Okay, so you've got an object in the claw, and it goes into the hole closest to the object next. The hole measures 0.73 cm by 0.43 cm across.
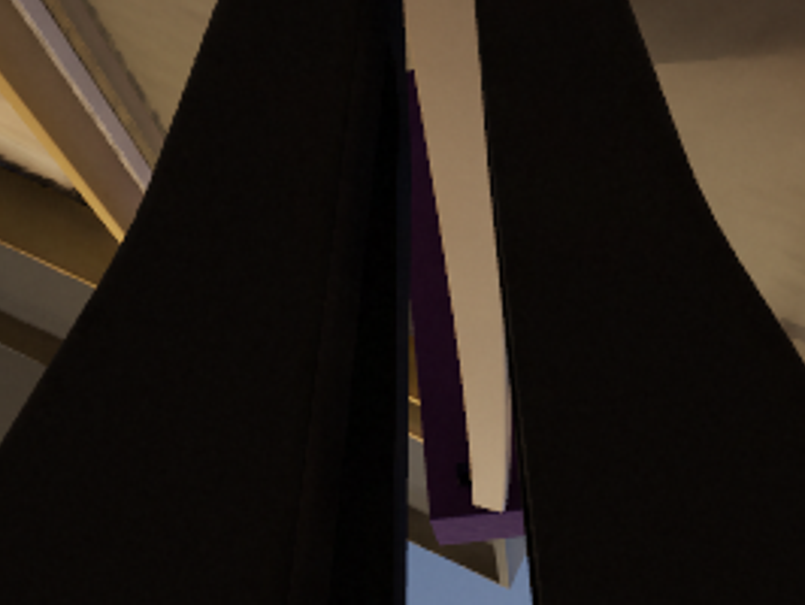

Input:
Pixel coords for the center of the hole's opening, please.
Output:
(475, 472)
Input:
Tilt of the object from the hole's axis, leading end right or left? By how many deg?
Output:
0°
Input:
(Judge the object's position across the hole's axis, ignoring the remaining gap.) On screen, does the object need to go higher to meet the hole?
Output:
Yes
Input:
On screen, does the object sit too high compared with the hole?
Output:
No
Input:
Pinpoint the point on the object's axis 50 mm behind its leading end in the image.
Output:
(484, 445)
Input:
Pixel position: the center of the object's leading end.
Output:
(490, 500)
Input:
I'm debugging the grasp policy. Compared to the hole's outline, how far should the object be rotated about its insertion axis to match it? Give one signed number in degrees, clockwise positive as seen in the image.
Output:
-21°
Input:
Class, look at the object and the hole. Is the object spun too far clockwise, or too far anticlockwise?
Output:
clockwise
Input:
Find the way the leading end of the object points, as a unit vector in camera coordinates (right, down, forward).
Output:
[-0.01, 0.34, 0.94]
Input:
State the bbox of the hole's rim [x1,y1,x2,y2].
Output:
[455, 458, 496, 486]
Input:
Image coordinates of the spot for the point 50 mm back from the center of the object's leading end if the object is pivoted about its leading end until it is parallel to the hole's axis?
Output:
(483, 449)
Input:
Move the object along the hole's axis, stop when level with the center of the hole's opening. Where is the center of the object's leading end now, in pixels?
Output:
(490, 502)
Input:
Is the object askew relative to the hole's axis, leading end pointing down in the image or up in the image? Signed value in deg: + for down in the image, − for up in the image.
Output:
1
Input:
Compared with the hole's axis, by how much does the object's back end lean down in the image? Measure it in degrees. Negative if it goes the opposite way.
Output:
-1
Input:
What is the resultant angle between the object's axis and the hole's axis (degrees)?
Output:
1°
